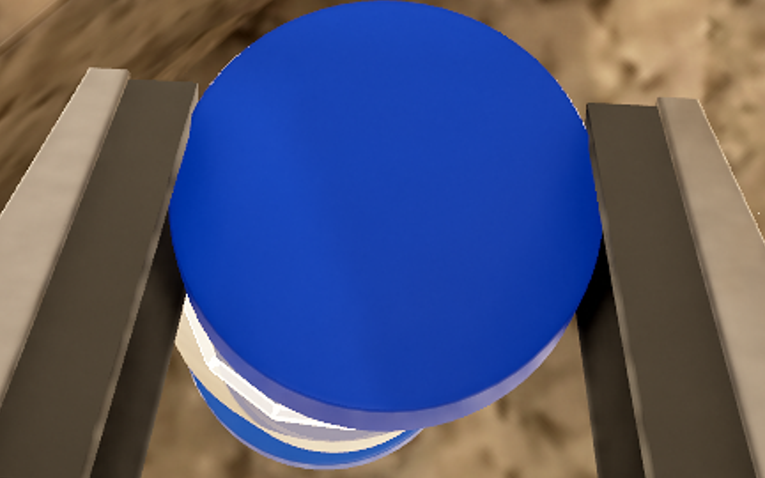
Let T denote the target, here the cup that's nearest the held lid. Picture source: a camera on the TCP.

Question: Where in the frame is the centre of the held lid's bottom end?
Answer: (383, 225)

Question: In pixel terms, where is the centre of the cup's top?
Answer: (334, 267)

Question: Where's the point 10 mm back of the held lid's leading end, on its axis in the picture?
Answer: (386, 196)

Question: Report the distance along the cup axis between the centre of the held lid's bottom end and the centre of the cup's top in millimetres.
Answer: Can't tell exactly when looking along the axis: about 10 to 32 mm. A look from the side would help.

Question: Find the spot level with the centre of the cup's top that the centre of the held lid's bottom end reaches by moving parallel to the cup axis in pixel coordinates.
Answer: (377, 268)

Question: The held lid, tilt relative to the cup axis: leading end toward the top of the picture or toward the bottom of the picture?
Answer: down

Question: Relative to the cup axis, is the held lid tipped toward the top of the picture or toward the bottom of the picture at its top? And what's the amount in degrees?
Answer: 6° up

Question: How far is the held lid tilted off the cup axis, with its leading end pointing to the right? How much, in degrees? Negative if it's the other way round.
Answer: 0
